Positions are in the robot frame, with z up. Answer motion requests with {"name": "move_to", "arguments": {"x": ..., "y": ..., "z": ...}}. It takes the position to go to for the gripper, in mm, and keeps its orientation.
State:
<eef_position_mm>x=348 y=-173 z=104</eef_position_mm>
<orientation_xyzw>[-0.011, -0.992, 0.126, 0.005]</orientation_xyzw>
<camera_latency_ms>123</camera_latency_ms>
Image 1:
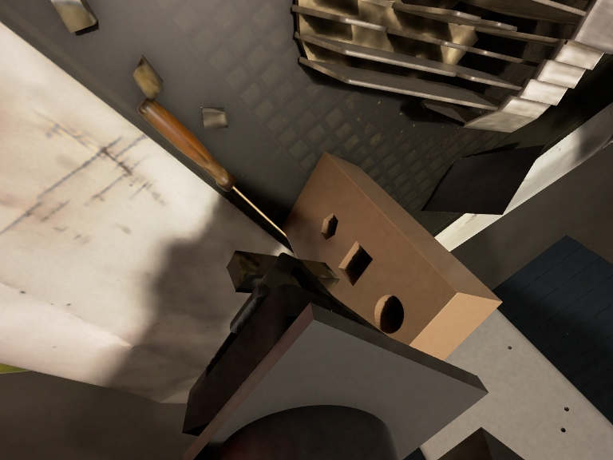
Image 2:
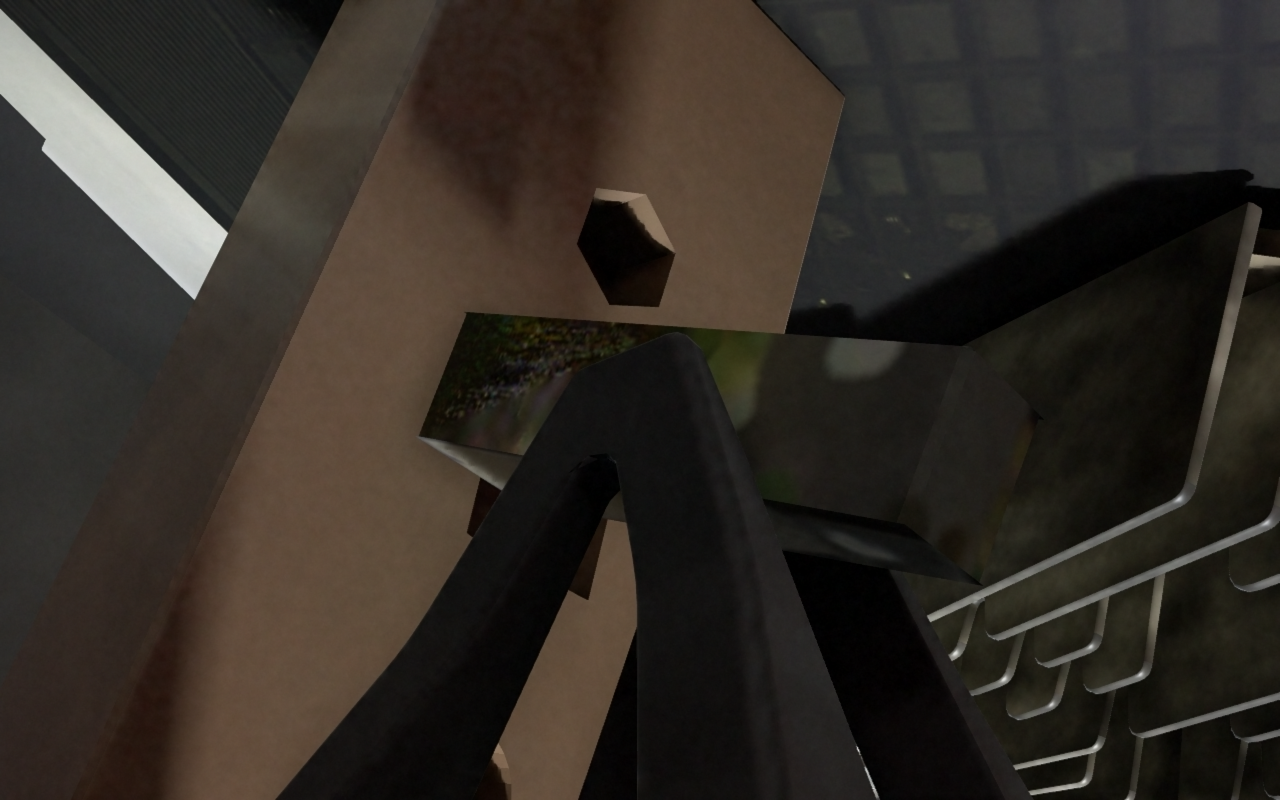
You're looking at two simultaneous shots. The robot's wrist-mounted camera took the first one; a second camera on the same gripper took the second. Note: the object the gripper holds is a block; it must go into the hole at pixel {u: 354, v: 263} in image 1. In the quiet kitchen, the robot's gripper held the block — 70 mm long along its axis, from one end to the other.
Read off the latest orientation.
[-0.011, -0.992, 0.126, 0.005]
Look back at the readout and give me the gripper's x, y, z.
x=348 y=-173 z=104
